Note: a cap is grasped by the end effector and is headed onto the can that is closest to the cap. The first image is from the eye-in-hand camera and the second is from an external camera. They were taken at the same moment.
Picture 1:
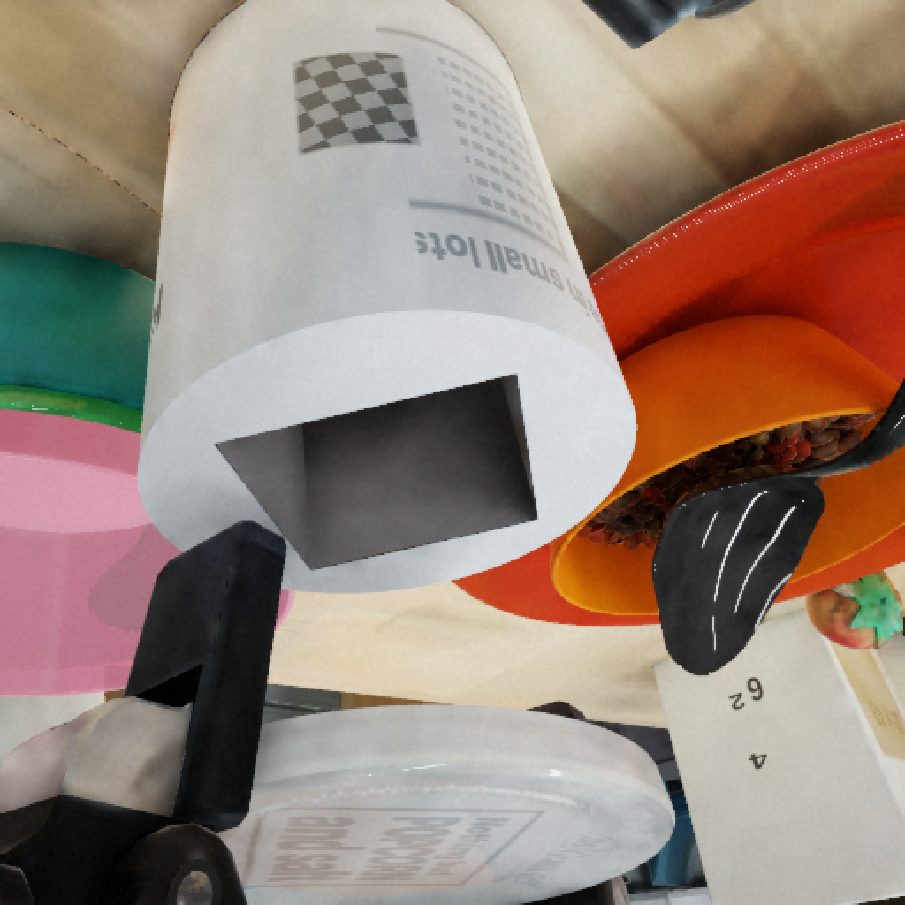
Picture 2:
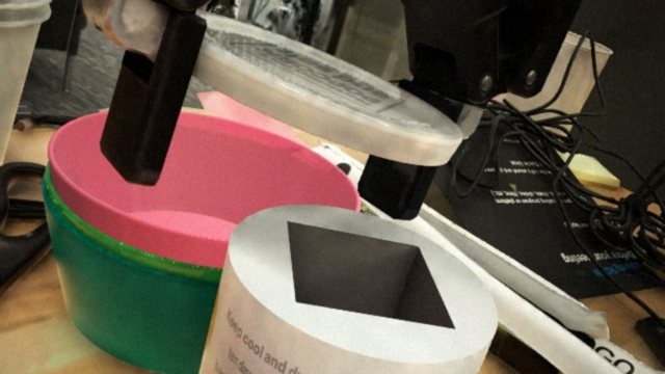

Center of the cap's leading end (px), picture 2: (308, 96)
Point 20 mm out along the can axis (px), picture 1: (415, 607)
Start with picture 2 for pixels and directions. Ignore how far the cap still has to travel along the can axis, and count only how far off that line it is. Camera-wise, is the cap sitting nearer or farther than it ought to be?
farther
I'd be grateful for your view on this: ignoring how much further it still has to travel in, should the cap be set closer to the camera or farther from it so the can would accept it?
closer
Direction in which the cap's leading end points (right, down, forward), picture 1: [-0.06, -0.74, 0.66]
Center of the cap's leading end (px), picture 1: (402, 809)
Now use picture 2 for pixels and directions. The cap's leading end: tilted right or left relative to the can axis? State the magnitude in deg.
Left, 6 degrees
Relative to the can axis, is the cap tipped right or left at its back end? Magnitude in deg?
Right, 6 degrees
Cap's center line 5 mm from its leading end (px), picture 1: (403, 845)
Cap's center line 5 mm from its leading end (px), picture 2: (316, 78)
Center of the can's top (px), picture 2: (365, 270)
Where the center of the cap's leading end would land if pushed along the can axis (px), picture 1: (375, 571)
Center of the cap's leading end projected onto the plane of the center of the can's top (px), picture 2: (270, 234)
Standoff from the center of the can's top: 0.0404 m
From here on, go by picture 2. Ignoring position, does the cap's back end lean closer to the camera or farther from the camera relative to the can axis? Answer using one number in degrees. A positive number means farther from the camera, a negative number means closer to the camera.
6
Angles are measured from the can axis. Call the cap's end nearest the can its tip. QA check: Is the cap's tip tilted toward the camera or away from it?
The tip is tilted 6° toward the camera.
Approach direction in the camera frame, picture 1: [-0.16, -0.81, 0.57]
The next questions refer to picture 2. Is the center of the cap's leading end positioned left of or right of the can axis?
Left
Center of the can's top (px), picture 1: (398, 487)
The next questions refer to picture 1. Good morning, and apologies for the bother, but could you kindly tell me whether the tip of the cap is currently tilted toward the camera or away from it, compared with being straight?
Away
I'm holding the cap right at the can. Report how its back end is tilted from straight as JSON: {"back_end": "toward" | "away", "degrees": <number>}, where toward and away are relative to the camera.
{"back_end": "toward", "degrees": 7}
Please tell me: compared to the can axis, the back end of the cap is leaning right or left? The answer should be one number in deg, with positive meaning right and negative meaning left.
-5
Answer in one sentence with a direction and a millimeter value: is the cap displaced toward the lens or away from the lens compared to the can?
It is displaced 27.0 mm away from the lens.
